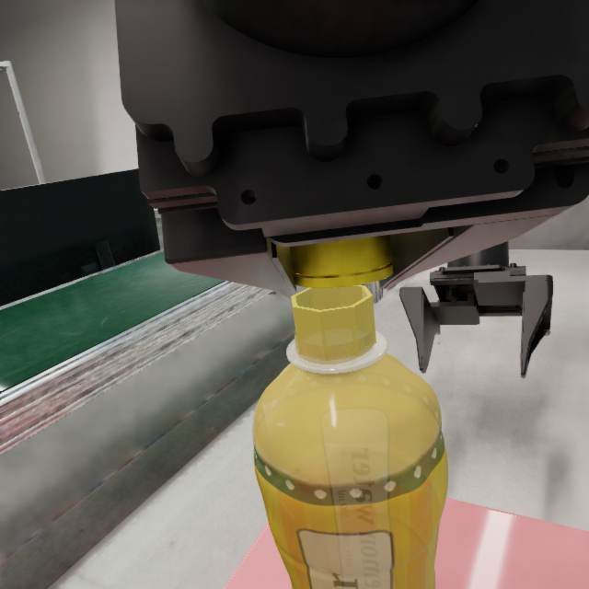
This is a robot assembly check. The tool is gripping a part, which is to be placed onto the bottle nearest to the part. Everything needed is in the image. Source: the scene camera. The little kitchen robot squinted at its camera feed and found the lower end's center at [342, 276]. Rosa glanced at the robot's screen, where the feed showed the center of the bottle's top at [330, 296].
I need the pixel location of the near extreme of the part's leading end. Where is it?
[344, 287]
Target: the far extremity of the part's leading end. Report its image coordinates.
[341, 268]
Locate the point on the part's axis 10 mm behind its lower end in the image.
[339, 245]
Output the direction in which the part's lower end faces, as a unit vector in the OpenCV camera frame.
[0.12, 0.97, 0.22]
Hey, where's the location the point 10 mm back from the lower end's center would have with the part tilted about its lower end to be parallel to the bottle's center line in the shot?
[339, 246]
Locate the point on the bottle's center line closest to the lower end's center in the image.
[329, 282]
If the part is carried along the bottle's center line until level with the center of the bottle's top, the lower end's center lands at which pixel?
[343, 290]
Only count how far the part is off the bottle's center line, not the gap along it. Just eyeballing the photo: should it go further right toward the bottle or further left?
It should go further left.
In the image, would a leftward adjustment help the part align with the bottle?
Yes
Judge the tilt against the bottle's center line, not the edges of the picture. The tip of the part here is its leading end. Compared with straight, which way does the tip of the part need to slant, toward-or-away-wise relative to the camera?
Away from the camera
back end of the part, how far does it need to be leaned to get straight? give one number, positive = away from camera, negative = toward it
-6°
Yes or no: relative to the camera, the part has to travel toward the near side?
Yes
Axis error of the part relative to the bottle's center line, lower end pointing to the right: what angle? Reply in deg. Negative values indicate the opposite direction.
0
